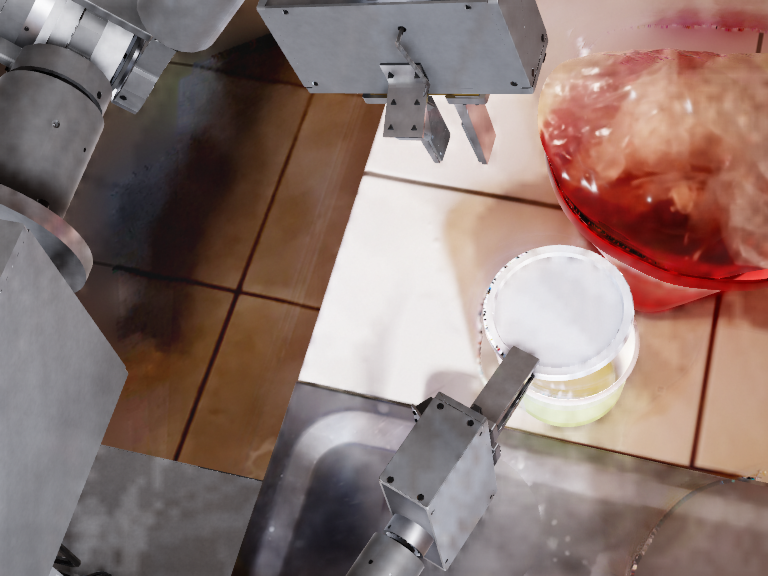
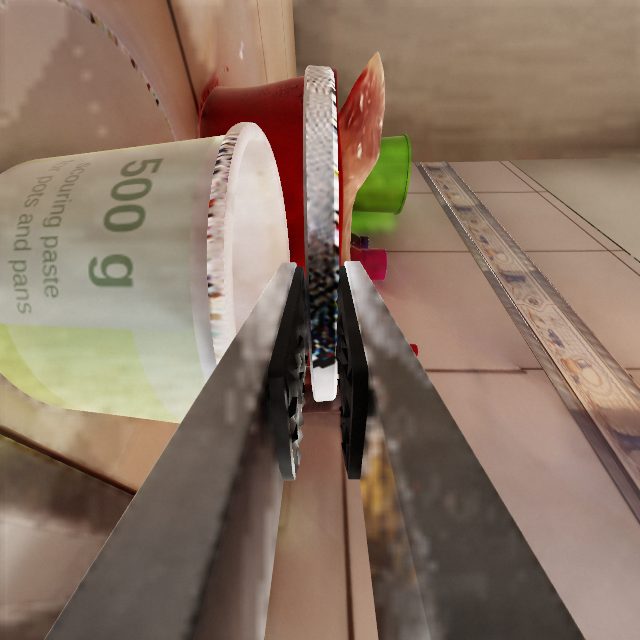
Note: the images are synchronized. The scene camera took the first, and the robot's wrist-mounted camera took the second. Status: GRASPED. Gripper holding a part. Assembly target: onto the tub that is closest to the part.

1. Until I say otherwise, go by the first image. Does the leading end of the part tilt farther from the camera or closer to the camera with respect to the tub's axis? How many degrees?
closer, 1°
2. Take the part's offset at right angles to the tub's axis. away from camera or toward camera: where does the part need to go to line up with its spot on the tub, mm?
toward camera, 15.4 mm
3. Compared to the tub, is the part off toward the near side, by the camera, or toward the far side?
Toward the far side, 15.4 mm.
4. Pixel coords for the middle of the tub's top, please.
[566, 338]
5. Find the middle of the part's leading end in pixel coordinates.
[558, 313]
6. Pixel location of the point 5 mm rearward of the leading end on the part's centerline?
[558, 310]
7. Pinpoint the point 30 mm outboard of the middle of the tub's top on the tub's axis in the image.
[566, 322]
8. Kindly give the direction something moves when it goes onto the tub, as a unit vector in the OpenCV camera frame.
[0.12, 0.48, 0.87]
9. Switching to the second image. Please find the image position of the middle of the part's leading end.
[314, 255]
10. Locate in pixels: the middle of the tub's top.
[275, 292]
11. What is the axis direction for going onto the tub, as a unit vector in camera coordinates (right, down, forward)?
[-1.00, 0.01, 0.02]
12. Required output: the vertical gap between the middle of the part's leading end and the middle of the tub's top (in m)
0.0172 m
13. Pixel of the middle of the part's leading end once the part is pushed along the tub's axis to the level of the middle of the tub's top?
[276, 255]
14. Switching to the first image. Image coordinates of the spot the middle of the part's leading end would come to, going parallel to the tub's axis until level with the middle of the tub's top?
[558, 322]
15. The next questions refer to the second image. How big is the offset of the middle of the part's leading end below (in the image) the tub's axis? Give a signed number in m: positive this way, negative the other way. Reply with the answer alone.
-0.0160
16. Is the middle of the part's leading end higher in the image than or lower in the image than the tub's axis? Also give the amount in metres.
higher, 0.0160 m
